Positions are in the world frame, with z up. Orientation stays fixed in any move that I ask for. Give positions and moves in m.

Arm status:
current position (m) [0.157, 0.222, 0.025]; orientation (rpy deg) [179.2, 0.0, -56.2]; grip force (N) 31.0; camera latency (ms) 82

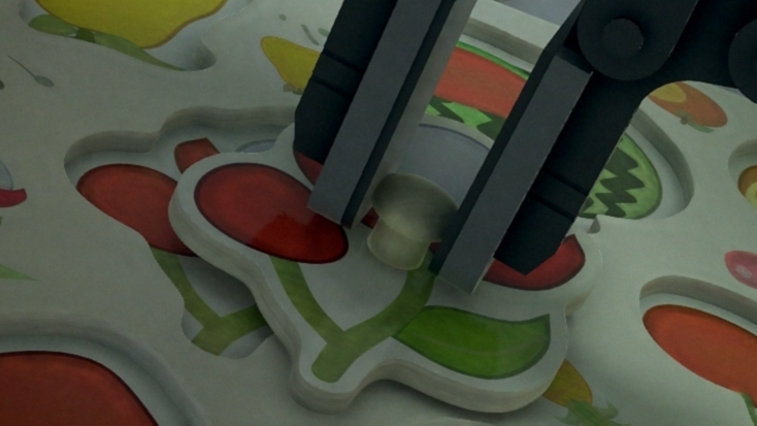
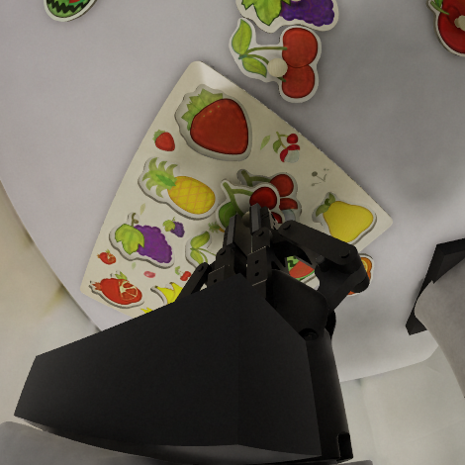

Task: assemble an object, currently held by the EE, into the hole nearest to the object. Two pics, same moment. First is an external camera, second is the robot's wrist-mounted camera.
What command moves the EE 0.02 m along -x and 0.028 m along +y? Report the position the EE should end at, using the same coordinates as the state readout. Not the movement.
[0.137, 0.250, 0.025]
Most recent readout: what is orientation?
[179.2, 0.0, -56.2]
